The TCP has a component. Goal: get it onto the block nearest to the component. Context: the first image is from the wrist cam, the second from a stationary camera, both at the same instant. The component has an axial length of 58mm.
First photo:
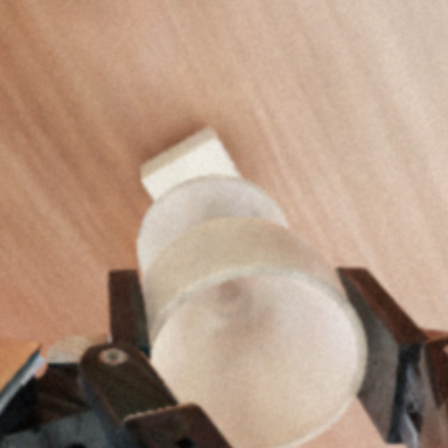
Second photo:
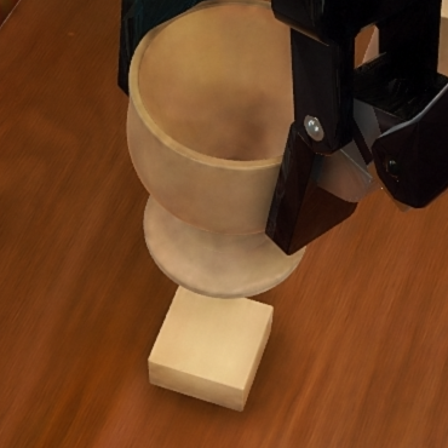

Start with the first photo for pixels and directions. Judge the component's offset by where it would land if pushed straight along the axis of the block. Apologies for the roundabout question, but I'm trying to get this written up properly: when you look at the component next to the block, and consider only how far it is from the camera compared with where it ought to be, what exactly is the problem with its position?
It's too close to the camera
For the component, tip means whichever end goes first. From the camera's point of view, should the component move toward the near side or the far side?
Toward the far side.
